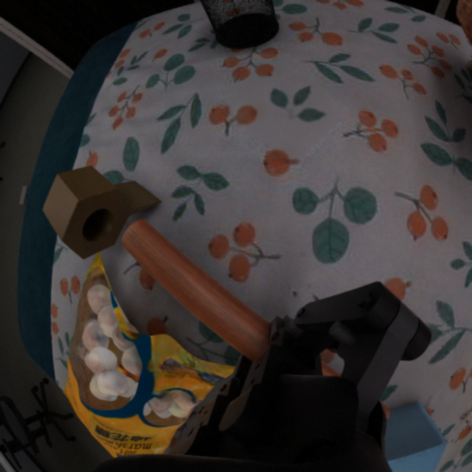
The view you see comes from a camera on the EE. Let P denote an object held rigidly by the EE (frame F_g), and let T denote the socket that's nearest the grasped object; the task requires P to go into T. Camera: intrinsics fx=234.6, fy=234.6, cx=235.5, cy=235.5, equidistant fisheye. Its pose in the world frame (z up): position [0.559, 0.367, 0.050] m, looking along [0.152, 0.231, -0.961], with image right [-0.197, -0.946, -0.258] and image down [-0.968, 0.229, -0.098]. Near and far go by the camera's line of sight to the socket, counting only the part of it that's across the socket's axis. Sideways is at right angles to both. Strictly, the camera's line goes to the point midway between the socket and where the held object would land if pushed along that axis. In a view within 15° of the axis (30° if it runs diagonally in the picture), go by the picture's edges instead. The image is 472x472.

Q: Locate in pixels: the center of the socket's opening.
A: (98, 225)

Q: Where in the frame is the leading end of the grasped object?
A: (134, 233)

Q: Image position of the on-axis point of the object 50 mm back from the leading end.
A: (183, 278)

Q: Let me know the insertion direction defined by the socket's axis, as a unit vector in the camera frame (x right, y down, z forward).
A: [-0.79, -0.55, 0.27]

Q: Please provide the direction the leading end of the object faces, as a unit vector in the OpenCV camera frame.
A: [-0.78, -0.61, 0.15]

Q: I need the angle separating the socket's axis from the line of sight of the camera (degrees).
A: 47 degrees

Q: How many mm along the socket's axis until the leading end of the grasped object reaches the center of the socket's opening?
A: 35 mm

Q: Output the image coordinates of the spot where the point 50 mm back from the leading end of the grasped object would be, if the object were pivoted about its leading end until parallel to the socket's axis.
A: (182, 275)

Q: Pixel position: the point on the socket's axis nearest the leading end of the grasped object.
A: (121, 250)

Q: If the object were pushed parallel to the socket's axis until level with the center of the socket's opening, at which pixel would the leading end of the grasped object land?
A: (110, 209)

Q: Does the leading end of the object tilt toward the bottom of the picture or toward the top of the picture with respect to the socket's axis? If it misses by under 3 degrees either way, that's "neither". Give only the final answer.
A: neither

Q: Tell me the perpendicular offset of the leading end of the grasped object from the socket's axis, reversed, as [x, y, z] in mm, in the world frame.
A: [-10.9, 11.6, 3.6]

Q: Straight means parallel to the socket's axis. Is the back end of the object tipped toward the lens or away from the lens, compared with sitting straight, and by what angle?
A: Away from the lens, 7°

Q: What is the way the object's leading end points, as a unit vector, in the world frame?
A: [0.77, 0.63, 0.11]

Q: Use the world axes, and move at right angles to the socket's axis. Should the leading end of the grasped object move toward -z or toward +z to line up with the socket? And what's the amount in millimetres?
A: +z, 4 mm

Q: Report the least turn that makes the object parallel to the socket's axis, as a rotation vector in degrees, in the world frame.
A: [-4, 5, 4]

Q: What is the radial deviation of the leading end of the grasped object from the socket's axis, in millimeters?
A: 16 mm
